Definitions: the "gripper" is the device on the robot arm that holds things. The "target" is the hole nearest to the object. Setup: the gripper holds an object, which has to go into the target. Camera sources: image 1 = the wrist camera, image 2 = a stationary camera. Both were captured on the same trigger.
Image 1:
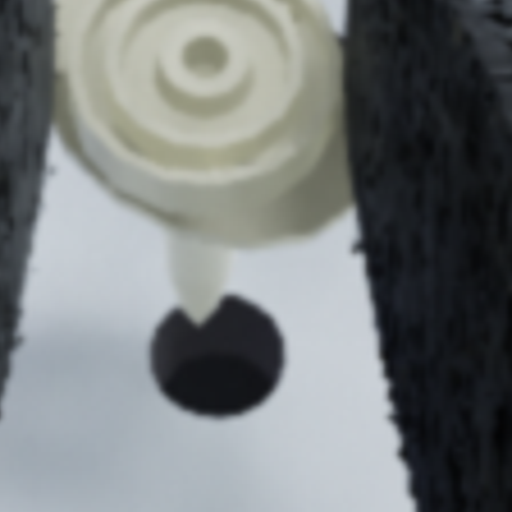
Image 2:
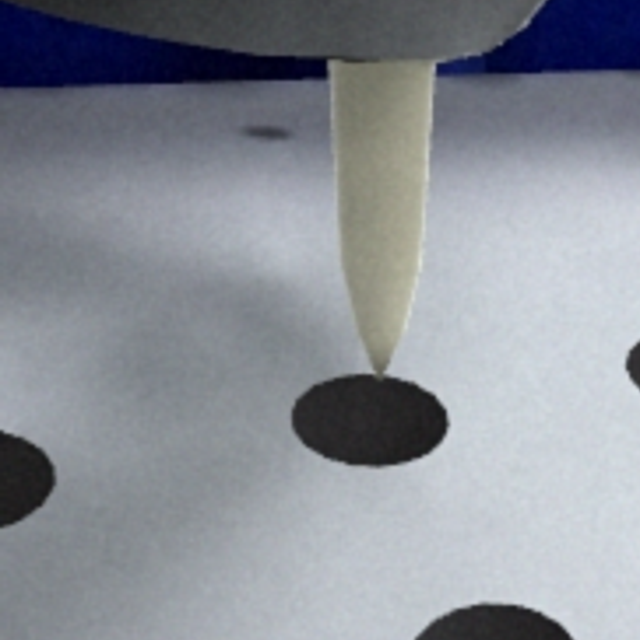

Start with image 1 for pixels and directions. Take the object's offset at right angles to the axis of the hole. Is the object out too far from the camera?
Yes
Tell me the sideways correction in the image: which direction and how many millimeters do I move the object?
Right, 1 mm
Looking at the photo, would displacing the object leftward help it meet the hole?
No
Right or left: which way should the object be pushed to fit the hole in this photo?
It should be pushed to the right.
